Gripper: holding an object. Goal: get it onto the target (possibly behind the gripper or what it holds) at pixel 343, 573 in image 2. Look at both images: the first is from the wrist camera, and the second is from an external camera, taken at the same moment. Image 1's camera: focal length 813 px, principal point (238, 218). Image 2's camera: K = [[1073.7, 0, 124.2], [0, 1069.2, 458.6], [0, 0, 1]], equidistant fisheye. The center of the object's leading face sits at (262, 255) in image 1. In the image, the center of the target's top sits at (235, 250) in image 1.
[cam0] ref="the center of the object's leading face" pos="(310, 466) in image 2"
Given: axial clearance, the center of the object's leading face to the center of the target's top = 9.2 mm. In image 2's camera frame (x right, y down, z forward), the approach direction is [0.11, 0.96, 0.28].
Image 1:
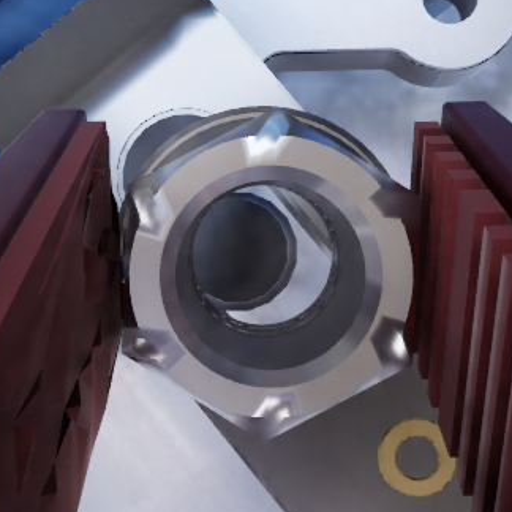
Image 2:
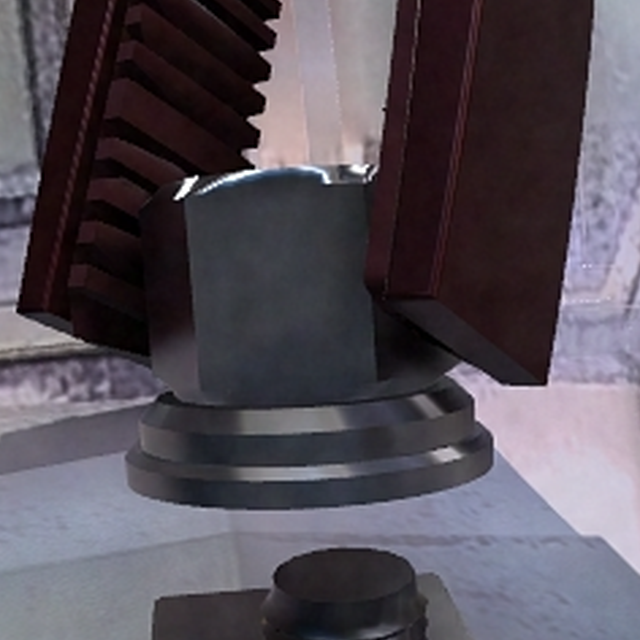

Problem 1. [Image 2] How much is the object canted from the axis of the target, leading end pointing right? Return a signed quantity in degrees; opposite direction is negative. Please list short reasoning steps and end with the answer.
Leading end at (310, 466)
20 mm back along its center line: (294, 236)
If it were straight, that would be at (293, 237)
The difference has a component of 1.0 px right
At about 11.87 px/mm, that's 1.0 / 11.87 = 0.1 mm
Its rear end leans asin(0.1 / 20) = 0° that way
=> 0
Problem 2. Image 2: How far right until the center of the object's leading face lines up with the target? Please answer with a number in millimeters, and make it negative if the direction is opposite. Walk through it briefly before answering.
Leading end at (310, 466), target at (343, 573)
Gap along the axis ≈ 9.2 mm
Pushed straight on, it lands at (315, 563)
Its miss has a component of 27.7 px left
Scale that way ≈ 11.23 px/mm
Offset = 27.7 / 11.23 = 2.5 mm
=> 2.5
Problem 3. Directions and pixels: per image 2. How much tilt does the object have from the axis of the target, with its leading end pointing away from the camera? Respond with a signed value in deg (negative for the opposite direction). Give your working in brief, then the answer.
If it were straight, the object would be seen about 73° from end-on
It's seen about 79° from end-on
Its rear end leans 79 - 73 = 6° farther from the camera, so its leading end points closer to the camera
=> -6
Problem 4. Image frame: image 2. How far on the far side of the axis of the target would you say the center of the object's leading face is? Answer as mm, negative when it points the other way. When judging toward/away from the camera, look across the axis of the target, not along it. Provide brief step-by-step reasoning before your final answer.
Leading end at (310, 466), target at (343, 573)
Gap along the axis ≈ 9.2 mm
Pushed straight on, it lands at (315, 563)
Its miss has a component of 11.0 px farther from the camera
Scale that way ≈ 4.34 px/mm
Offset = 11.0 / 4.34 = 2.5 mm
=> 2.5
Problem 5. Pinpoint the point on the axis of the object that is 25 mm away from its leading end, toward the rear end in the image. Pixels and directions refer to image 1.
(271, 276)
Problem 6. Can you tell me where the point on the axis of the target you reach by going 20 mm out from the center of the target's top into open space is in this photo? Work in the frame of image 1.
(223, 244)
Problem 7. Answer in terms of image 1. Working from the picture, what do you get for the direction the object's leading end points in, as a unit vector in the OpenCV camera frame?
[0.00, -0.02, 1.00]
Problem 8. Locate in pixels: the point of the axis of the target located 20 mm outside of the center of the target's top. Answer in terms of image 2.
(331, 348)
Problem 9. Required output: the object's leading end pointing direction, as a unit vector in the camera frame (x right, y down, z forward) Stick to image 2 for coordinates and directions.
[0.09, 0.98, 0.17]
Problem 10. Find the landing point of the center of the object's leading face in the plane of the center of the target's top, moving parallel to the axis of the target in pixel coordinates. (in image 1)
(264, 256)
